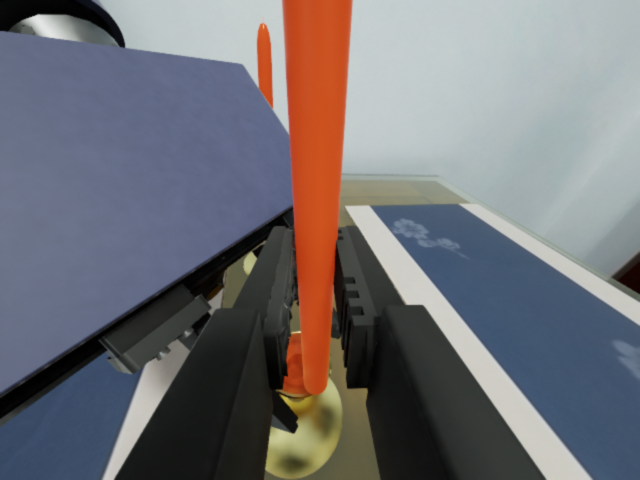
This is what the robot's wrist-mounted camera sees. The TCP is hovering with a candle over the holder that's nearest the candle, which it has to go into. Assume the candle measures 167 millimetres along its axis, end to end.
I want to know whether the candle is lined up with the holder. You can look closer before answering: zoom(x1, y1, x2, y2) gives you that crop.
zoom(220, 260, 440, 480)
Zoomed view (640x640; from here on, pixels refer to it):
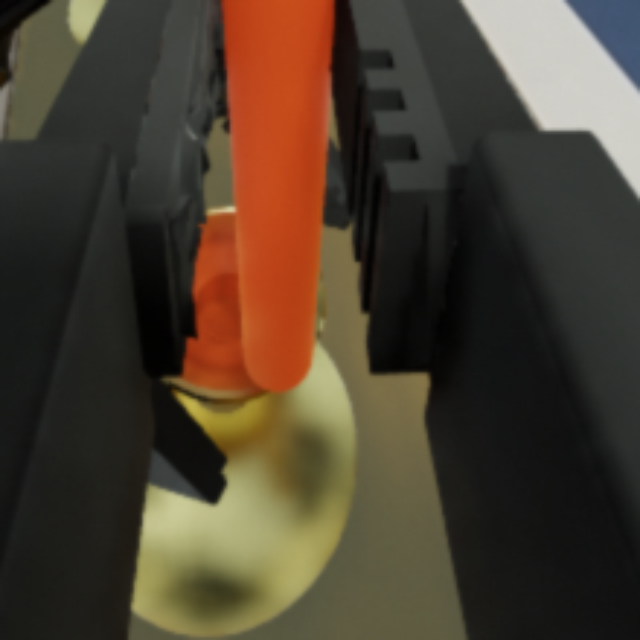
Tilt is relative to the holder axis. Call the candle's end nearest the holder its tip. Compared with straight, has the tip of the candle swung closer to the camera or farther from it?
farther
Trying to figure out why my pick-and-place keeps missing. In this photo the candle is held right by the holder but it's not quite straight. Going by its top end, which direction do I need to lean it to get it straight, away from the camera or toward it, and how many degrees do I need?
Away from the camera, 2°
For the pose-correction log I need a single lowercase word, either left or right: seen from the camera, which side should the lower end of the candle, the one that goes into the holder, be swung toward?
left
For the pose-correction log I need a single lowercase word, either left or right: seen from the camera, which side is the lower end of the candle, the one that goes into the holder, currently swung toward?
right
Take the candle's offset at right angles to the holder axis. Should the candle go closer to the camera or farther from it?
Farther
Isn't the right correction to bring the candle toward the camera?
No
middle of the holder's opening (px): (229, 291)
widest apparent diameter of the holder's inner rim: 173 px
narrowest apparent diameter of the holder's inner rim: 168 px
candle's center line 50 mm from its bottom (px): (279, 180)
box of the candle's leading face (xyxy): [243, 320, 312, 394]
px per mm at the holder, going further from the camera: 5.5
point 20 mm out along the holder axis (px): (234, 228)
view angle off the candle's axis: 22 degrees
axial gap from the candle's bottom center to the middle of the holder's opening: 1 mm
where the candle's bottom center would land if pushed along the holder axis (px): (278, 357)
